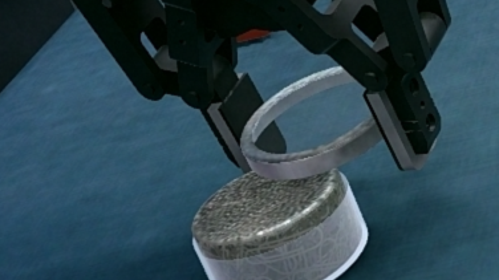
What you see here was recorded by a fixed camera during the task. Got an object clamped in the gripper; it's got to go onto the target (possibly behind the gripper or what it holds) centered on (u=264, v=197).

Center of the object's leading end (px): (326, 128)
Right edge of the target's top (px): (336, 165)
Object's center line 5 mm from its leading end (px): (321, 117)
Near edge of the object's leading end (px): (344, 164)
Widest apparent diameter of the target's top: 157 px
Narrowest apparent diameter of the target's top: 64 px
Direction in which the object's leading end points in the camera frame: [0.34, 0.82, 0.46]
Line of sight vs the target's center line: 66°
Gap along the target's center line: 6.6 mm
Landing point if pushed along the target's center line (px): (332, 143)
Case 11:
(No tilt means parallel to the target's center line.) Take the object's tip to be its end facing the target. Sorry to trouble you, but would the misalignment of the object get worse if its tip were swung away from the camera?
Yes
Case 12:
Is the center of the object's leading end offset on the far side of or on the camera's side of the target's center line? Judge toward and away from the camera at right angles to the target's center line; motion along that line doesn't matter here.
Far side
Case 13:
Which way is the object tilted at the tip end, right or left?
Right
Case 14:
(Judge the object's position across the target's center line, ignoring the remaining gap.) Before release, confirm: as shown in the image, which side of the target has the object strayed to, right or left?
Right
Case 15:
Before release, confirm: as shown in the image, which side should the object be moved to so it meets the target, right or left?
Left
